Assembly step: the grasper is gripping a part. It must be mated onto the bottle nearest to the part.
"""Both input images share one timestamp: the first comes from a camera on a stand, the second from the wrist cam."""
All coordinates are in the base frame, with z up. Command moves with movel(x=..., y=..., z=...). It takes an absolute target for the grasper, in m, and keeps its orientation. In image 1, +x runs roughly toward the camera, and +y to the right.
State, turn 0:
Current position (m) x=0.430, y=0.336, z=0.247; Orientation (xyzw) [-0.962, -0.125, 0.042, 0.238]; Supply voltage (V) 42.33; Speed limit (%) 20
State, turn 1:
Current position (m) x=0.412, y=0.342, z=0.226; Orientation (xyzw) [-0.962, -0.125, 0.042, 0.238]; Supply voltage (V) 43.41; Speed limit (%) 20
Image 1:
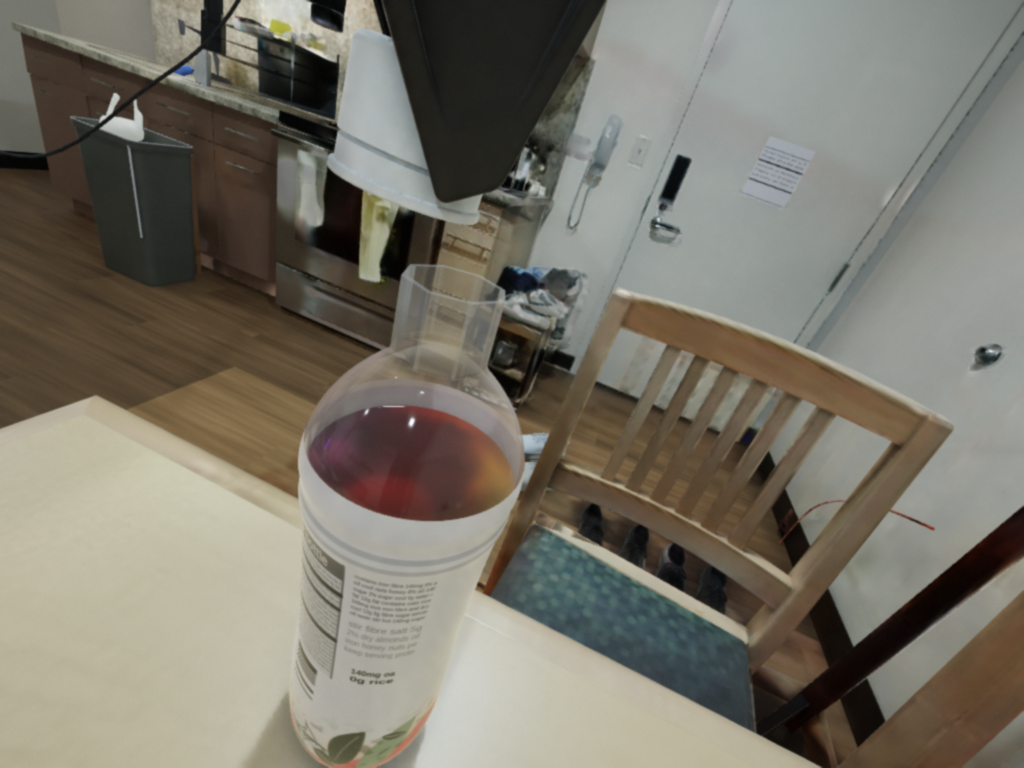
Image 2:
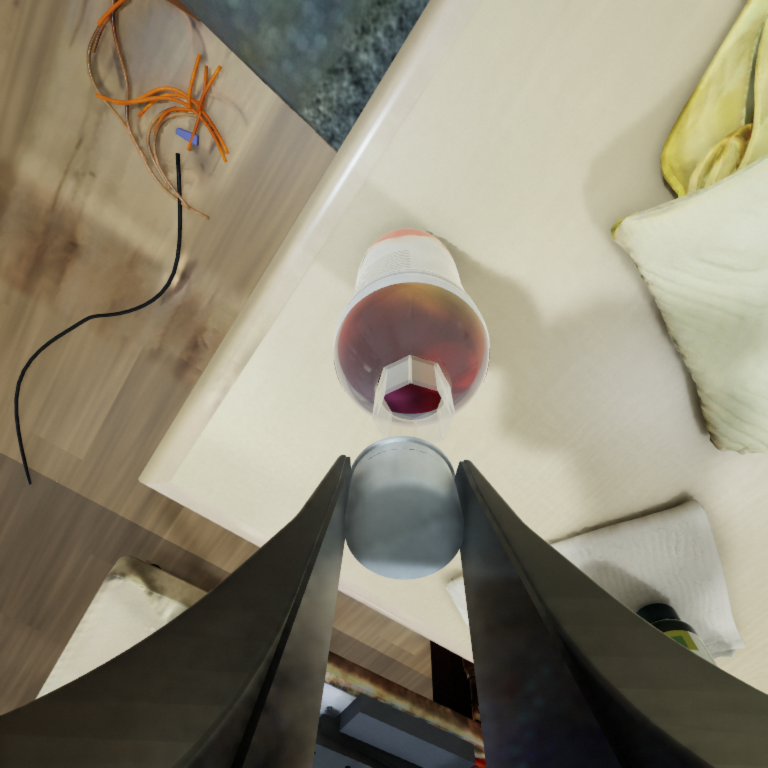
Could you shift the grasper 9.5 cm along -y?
movel(x=0.412, y=0.247, z=0.226)
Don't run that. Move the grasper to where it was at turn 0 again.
movel(x=0.430, y=0.336, z=0.247)
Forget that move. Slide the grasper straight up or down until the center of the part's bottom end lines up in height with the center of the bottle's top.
movel(x=0.412, y=0.342, z=0.210)
